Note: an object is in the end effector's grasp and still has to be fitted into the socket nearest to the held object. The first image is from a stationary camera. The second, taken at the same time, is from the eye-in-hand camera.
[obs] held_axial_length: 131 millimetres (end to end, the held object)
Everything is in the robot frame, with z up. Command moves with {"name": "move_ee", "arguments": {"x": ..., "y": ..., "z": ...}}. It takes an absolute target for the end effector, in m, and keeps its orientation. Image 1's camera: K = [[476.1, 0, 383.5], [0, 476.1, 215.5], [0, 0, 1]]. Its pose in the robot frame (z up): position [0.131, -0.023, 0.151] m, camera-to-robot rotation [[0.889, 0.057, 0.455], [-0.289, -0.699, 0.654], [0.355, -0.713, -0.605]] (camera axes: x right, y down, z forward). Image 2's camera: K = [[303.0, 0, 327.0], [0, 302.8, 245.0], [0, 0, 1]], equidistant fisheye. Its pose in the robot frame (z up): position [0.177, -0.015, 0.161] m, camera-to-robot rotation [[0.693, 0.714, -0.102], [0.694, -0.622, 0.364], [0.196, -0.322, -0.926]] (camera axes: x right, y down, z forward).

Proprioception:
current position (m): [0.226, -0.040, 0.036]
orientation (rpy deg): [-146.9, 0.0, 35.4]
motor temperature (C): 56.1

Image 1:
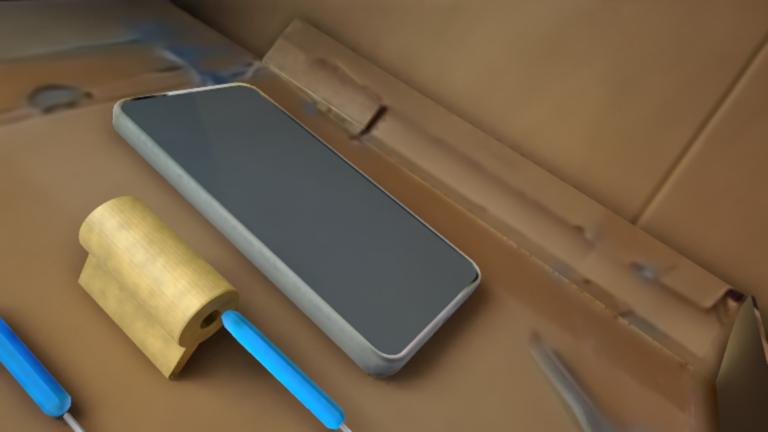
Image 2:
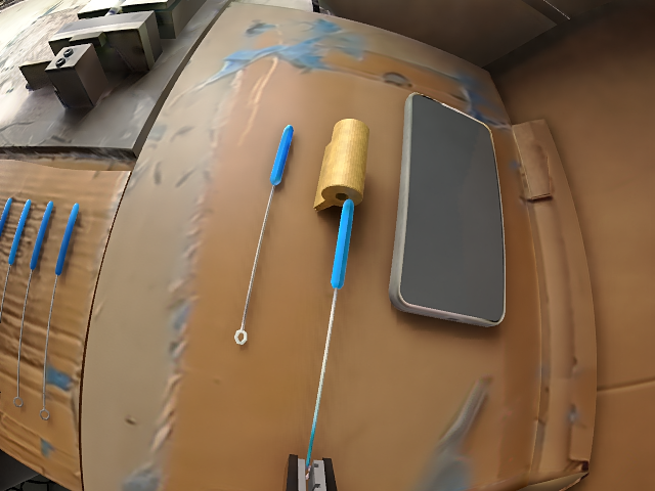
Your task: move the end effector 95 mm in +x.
{"name": "move_ee", "arguments": {"x": 0.321, "y": -0.040, "z": 0.036}}

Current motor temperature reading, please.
56.1 C

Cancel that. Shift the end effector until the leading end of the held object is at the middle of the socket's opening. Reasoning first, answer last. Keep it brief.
Now at [0.226, -0.040, 0.036]
Move by [-0.004, -0.001, 0.000]
x: 0.226 - 0.004 = 0.222
y: -0.040 - 0.001 = -0.041
z: 0.036 + 0.000 = 0.036
Answer: {"name": "move_ee", "arguments": {"x": 0.222, "y": -0.041, "z": 0.036}}
